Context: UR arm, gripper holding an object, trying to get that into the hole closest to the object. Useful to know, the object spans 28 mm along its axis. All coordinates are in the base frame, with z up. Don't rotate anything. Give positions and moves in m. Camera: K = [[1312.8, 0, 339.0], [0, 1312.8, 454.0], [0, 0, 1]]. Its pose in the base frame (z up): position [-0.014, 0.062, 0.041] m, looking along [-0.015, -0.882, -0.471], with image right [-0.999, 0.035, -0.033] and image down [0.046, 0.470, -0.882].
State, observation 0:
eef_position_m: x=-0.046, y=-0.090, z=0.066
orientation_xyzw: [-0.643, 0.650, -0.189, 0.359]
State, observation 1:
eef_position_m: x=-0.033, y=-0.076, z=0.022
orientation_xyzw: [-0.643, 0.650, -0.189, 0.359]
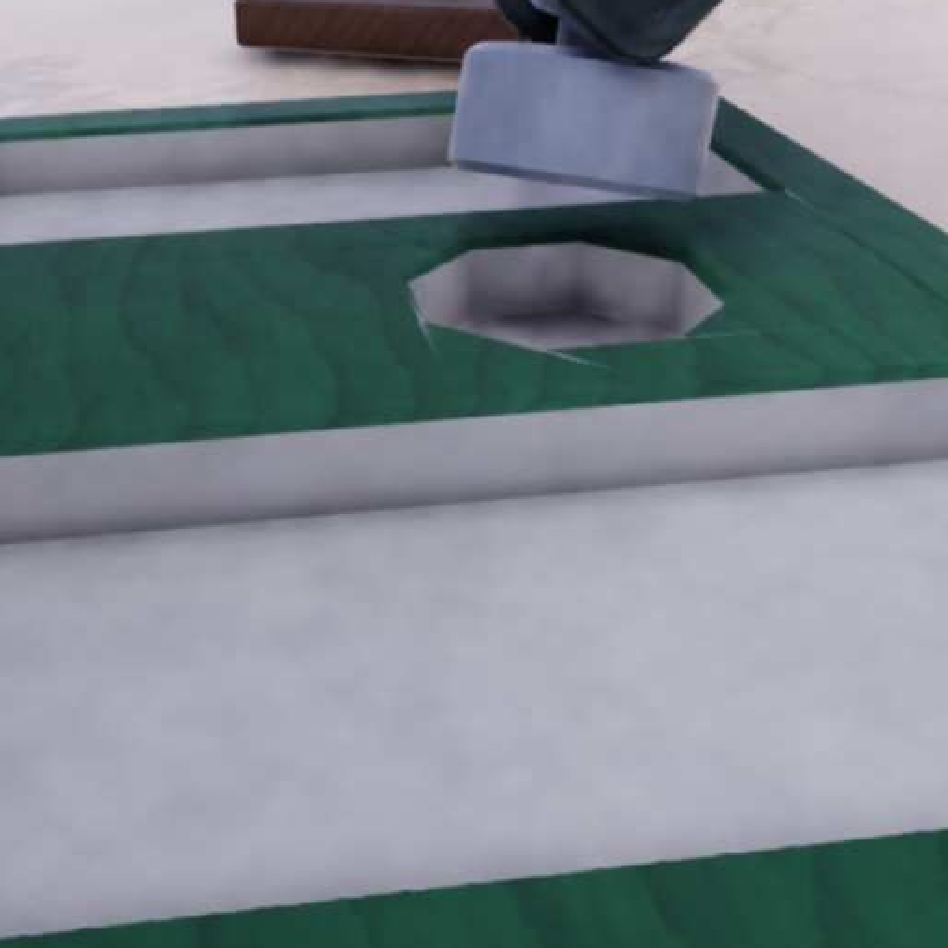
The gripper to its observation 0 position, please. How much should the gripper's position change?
x=-0.013, y=-0.014, z=0.044

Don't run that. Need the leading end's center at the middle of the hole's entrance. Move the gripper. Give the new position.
x=-0.030, y=-0.065, z=0.015
